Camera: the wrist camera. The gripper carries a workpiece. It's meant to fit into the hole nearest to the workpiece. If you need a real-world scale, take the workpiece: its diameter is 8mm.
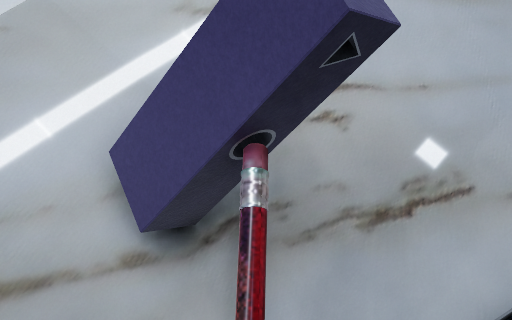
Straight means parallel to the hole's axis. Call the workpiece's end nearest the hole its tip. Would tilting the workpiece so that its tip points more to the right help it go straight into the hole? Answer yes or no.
no

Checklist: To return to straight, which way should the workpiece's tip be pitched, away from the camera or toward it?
The tip should be pitched 6° toward the camera.

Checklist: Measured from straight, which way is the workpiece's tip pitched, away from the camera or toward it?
The tip is pitched 6° away from the camera.

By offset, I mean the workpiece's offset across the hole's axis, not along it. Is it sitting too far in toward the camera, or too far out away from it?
Too far in toward the camera
